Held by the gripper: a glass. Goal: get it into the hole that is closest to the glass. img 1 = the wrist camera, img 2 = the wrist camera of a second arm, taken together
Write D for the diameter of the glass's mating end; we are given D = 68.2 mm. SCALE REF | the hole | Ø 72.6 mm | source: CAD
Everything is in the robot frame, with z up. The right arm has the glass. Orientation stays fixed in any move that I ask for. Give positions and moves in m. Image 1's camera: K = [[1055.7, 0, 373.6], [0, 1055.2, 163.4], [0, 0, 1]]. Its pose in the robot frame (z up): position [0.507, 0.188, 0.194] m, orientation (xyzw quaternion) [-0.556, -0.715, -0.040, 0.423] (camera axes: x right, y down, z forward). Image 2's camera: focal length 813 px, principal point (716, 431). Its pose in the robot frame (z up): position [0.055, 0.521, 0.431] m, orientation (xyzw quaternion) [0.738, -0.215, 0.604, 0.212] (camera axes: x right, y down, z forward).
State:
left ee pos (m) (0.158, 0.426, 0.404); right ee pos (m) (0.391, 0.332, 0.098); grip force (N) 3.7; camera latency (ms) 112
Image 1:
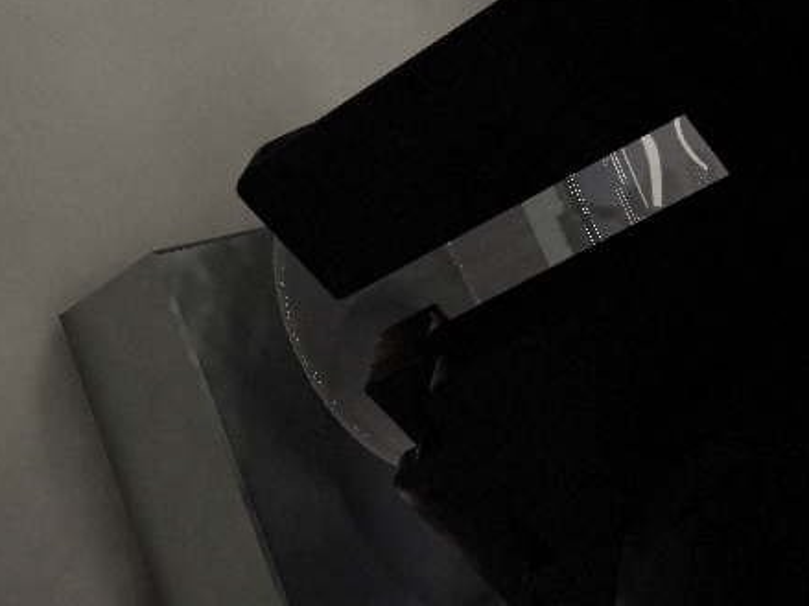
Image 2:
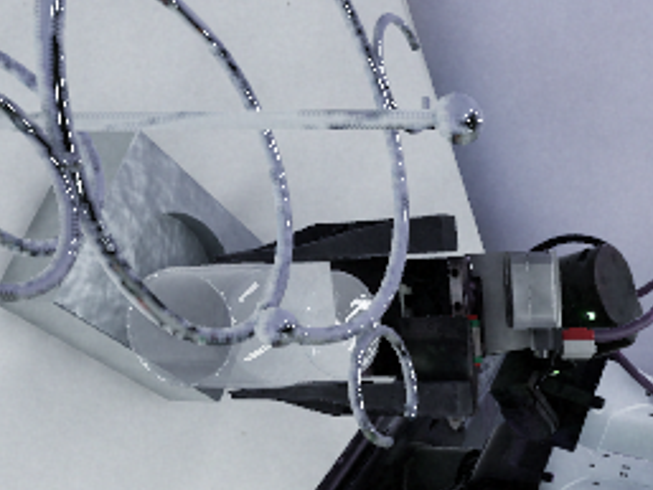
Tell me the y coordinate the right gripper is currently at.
0.332 m
